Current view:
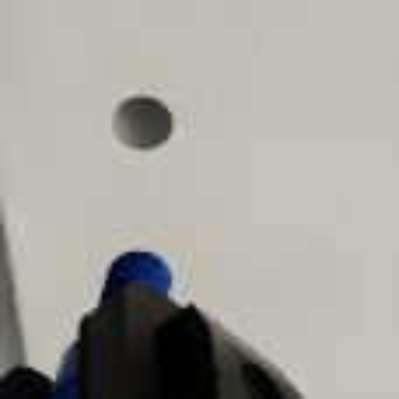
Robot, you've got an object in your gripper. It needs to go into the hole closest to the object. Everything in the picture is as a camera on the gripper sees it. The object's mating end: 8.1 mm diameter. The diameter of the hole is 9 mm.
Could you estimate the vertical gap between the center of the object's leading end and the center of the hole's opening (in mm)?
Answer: 32.8 mm
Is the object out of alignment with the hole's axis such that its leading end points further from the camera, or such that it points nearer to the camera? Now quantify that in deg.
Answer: Can't tell exactly from this view: somewhere between 3.0° nearer and 26.0° further. I'd look again from closer, or from another side.
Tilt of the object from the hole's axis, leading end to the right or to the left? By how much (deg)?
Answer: Unclear from this view: probably between 19.0° left and 10.0° right. A closer look or another angle would help.
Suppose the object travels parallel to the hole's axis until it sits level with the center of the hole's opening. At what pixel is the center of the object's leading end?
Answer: [149, 137]
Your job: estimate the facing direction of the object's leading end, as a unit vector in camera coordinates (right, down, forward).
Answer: [0.11, -0.52, 0.85]
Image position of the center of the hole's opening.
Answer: [141, 124]
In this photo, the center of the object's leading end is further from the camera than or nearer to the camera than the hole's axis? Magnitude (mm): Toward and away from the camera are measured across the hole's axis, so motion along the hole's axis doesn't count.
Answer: Further, 2.1 mm
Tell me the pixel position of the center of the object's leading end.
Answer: [139, 276]
